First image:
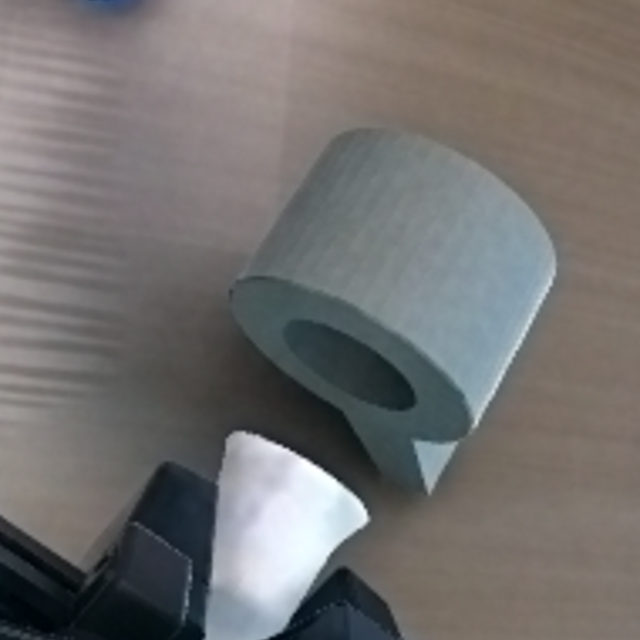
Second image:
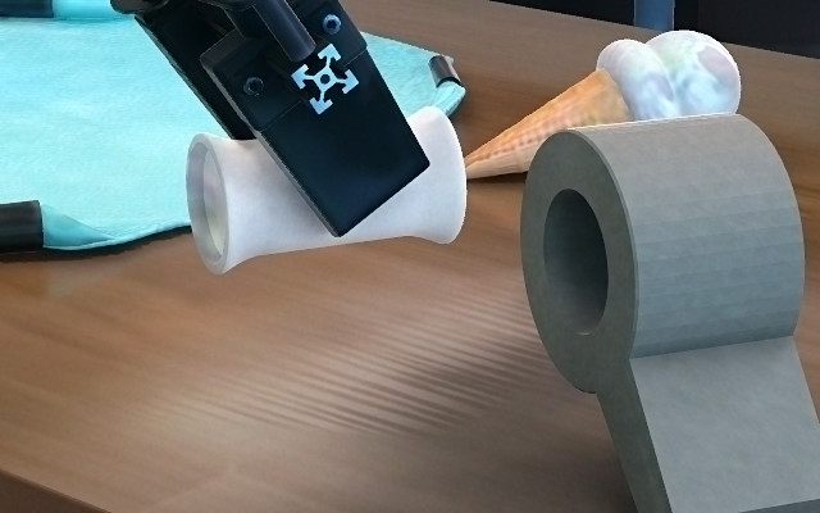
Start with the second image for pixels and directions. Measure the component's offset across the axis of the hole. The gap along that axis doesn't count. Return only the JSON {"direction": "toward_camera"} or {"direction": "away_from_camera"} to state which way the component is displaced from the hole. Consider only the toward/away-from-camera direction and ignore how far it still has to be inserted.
{"direction": "toward_camera"}

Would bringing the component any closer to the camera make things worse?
Yes

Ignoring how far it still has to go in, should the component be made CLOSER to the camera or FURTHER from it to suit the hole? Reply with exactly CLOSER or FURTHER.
FURTHER

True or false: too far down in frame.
False

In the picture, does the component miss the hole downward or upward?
It misses upward in the picture.
